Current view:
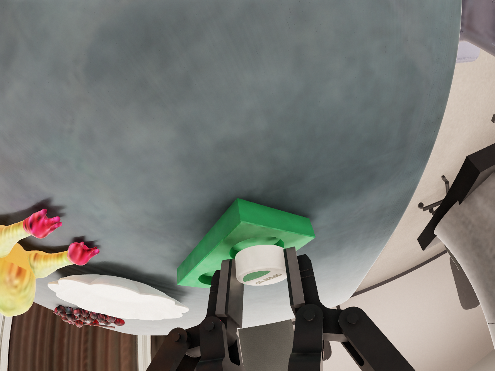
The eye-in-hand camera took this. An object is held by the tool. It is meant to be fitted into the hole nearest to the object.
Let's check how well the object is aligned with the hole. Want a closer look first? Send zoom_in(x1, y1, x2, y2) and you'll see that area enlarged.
zoom_in(210, 190, 320, 300)
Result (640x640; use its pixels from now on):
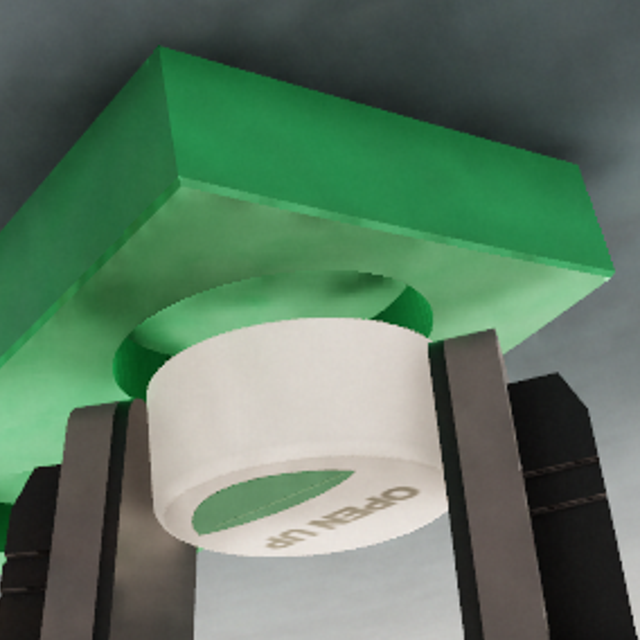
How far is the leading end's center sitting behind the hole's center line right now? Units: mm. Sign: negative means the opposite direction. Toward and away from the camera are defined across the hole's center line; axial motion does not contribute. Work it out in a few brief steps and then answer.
Leading end at (298, 387), hole at (274, 352)
Gap along the axis ≈ 8.9 mm
Pushed straight in, it lands at (284, 314)
Its miss has a component of 35.8 px toward the viewer
Scale that way ≈ 3.96 px/mm
Offset = 35.8 / 3.96 = 9.0 mm
Answer: -9.0
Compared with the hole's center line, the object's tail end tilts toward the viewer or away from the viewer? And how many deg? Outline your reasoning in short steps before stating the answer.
If it were straight, the object would be seen about 66° from end-on
It's seen about 65° from end-on
Its tail end leans 66 - 65 = 1° toward the viewer, so its leading end points away from the viewer
Answer: toward, 1°
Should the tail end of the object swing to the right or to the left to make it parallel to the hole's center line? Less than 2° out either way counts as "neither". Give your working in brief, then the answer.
Leading end at (298, 387)
10 mm back along its center line: (307, 475)
If it were straight, that would be at (315, 475)
The difference has a component of 8.2 px to the left
At about 9.96 px/mm, that's 8.2 / 9.96 = 0.8 mm
Its tail end leans asin(0.8 / 10) = 5° that way, so its leading end points to the right
Answer: right
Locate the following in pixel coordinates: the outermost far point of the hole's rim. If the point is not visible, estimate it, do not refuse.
(287, 413)
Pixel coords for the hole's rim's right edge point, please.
(433, 320)
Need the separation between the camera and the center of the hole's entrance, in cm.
15.3 cm
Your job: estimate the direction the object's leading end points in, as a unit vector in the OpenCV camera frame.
[-0.06, -0.73, 0.68]
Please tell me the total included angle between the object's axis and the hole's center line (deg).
5°
